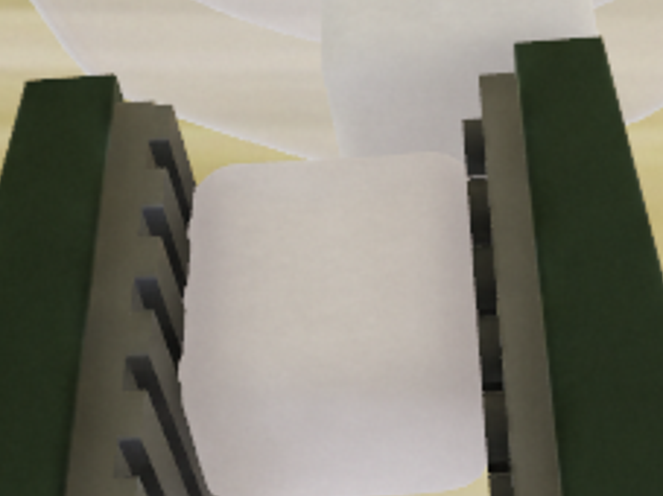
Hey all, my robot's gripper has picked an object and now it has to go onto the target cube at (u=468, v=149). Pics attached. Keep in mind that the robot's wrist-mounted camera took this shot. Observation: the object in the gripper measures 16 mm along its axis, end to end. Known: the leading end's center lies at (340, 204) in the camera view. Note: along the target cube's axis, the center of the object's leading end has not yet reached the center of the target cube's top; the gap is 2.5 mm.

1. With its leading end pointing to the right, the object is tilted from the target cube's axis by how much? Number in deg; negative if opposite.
-1

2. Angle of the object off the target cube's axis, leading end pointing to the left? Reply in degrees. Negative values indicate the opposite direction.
1

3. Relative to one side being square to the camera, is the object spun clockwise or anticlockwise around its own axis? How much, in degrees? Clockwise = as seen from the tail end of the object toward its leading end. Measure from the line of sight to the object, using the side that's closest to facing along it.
4 degrees anticlockwise

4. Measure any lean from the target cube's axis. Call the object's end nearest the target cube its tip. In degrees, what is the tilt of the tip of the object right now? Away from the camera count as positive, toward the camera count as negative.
-3°

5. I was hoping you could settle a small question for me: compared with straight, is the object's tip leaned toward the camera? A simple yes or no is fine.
Yes

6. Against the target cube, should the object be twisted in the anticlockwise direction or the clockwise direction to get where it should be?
anticlockwise

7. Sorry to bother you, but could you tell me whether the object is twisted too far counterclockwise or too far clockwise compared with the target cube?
Clockwise

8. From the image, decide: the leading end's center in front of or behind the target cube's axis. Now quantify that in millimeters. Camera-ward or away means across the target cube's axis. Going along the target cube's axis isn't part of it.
1.6 mm behind

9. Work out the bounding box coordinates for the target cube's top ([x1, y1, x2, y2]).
[326, 52, 594, 236]

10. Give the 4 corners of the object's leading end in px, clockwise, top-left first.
(191, 148), (471, 133), (473, 253), (220, 268)

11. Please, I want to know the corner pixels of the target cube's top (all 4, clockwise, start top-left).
(326, 74), (593, 52), (594, 217), (357, 236)

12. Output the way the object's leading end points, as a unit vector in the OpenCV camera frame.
[-0.07, -0.75, 0.66]

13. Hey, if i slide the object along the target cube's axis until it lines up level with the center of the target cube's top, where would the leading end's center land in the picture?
(340, 171)

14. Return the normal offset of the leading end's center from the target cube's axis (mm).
7.8

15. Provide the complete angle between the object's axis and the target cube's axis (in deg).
3
